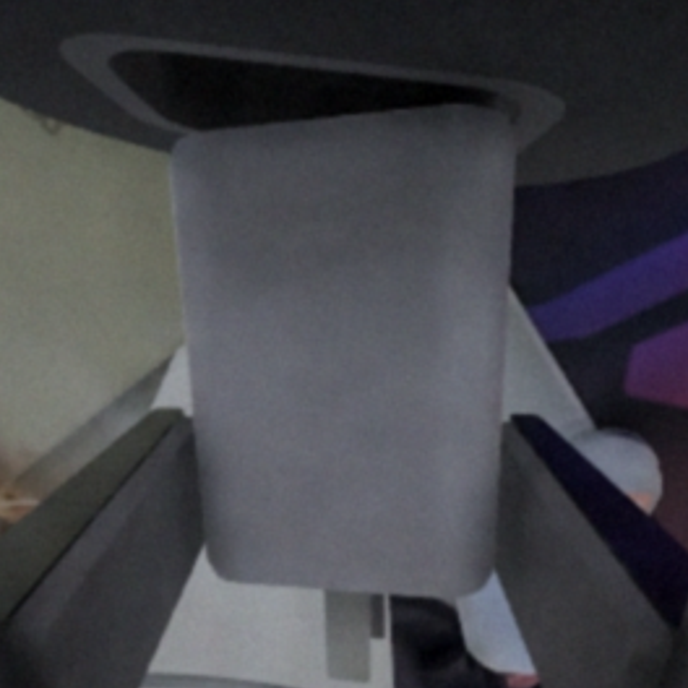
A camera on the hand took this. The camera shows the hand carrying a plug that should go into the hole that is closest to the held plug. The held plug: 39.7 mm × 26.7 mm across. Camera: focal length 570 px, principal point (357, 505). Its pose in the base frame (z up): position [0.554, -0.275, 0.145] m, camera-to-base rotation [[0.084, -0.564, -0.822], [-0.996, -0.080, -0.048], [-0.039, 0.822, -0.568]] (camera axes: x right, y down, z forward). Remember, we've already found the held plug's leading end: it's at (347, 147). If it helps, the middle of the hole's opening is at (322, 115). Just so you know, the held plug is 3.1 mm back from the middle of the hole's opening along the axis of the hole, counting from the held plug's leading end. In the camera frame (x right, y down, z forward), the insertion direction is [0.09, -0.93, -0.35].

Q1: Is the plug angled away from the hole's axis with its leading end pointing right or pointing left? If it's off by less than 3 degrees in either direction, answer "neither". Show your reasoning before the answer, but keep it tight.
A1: Leading end at (347, 147)
50 mm back along its center line: (355, 534)
If it were straight, that would be at (319, 523)
The difference has a component of 35.3 px right
At about 6.66 px/mm, that's 35.3 / 6.66 = 5.3 mm
Its back end leans asin(5.3 / 50) = 6° that way, so its leading end points left
Answer: Left
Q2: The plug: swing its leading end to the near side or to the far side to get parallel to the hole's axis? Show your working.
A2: If it were straight, the plug would be seen about 79° from end-on
It's seen about 74° from end-on
Its back end leans 79 - 74 = 5° to the near side, so its leading end points to the far side
Answer: Near side
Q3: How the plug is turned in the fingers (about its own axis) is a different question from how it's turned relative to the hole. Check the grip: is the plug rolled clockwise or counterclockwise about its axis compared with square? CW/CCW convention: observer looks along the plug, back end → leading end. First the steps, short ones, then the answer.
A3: Across its leading end, its midline runs from (204, 161) to (509, 132)
Square in the fingers, that would run from (191, 150) to (503, 144)
So it's rolled about 13° counterclockwise
Answer: Counterclockwise
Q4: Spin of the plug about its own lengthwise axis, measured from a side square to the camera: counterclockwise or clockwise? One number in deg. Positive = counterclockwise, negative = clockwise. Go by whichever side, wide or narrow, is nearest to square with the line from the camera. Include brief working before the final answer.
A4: Across its leading end, its midline runs from (204, 161) to (509, 132)
Square to the camera, that would run from (191, 150) to (503, 144)
So it's rolled about 13° counterclockwise
Answer: 13
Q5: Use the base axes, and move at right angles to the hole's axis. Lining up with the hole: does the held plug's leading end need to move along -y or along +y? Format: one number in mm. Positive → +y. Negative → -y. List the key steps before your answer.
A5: Move right ≈ -3.3 mm, along [-0.02, -1.00, -0.03]
Move to the far side ≈ 0.6 mm, along [-0.57, 0.04, -0.82]
y: -3.3 × -1.0 + 0.6 × 0.04 = 3.3 mm
Answer: 3.3
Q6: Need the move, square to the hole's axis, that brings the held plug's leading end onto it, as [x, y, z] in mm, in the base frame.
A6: [-0.3, 3.3, -0.4]
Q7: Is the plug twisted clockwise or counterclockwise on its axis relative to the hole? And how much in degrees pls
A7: 13 degrees counterclockwise
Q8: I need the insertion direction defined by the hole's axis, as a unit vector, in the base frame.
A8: [0.82, 0.00, -0.57]
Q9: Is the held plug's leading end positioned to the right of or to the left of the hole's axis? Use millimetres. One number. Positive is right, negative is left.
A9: 3.3
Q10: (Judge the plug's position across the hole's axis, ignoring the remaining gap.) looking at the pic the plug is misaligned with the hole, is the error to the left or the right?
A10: to the right
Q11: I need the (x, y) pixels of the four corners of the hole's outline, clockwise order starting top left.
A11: (78, 41), (543, 94), (475, 162), (174, 130)
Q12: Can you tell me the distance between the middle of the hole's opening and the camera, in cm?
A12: 8.4 cm
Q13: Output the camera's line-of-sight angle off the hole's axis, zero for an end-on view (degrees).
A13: 77
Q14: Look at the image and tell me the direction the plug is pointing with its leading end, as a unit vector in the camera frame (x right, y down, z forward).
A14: [-0.02, -0.96, -0.28]
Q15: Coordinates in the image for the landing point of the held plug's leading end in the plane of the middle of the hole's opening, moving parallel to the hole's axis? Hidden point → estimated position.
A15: (349, 117)
